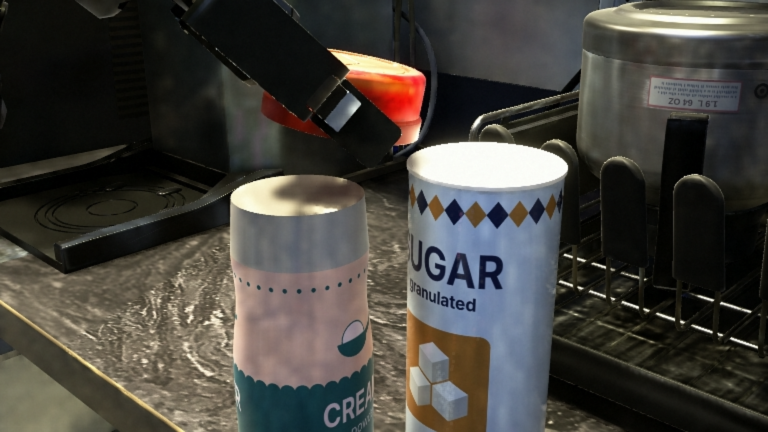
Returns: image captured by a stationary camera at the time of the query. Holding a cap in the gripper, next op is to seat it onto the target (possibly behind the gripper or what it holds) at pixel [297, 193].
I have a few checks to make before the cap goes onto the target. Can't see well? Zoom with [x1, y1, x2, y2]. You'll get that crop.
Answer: [100, 0, 460, 360]
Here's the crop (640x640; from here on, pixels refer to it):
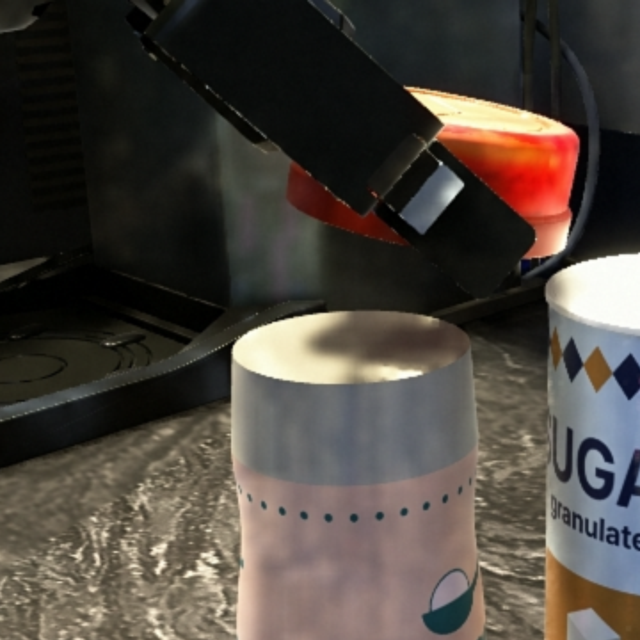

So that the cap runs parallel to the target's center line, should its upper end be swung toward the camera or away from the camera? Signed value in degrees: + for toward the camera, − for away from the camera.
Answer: 2

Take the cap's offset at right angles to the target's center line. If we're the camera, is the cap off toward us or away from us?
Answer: away from us

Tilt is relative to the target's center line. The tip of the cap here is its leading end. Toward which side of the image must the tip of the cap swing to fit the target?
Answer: Right

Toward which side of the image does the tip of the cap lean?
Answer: Left

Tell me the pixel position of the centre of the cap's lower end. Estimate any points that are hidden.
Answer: (426, 220)

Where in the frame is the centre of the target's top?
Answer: (351, 343)

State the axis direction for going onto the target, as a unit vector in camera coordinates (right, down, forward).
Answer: [0.00, 0.94, 0.34]

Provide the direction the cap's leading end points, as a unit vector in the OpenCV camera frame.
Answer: [-0.18, 0.94, 0.29]

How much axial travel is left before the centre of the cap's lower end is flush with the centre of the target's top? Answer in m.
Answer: 0.0283 m

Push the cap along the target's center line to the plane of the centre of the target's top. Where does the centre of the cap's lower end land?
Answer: (427, 321)
